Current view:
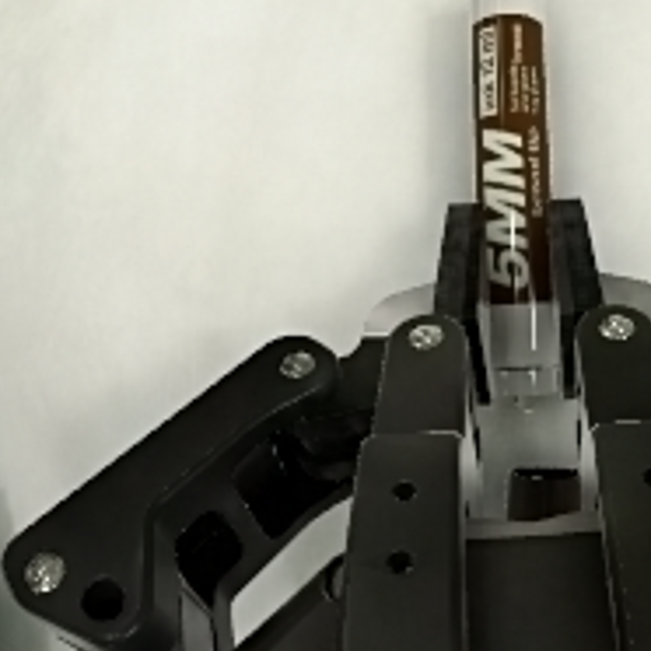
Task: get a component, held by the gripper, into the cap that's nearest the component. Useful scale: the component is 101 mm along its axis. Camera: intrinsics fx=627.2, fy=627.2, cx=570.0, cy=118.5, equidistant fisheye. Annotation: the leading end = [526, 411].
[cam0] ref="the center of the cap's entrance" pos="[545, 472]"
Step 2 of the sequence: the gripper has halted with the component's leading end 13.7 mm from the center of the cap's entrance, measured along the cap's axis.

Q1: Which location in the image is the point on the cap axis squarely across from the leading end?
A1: [547, 411]
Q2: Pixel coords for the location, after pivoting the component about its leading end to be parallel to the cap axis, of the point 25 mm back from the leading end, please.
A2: [531, 294]
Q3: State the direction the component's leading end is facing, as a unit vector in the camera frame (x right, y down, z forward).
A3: [0.07, 0.94, -0.33]
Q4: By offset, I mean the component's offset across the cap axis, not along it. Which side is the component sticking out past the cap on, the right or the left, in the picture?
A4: left
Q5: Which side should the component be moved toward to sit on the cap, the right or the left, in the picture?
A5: right
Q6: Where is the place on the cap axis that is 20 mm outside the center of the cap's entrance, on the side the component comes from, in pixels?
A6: [548, 382]
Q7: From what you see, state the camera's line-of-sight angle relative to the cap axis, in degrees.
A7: 80
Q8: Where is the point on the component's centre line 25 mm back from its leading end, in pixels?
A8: [519, 294]
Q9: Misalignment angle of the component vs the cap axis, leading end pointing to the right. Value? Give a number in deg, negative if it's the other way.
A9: 6
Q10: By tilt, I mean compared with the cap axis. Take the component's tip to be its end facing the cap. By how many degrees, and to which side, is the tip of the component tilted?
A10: 6° to the right
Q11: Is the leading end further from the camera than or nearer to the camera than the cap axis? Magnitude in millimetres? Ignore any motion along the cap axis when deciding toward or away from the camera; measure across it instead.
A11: Unclear from this view: somewhere between 19 mm nearer and 0 mm. A closer look or another angle would help.
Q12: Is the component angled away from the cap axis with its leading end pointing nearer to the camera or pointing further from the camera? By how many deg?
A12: 3° further
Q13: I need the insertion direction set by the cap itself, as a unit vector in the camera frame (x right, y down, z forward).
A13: [-0.03, 0.92, -0.39]
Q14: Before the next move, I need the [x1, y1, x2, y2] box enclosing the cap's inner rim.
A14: [511, 467, 580, 478]
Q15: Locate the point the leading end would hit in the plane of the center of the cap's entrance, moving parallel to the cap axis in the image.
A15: [524, 474]
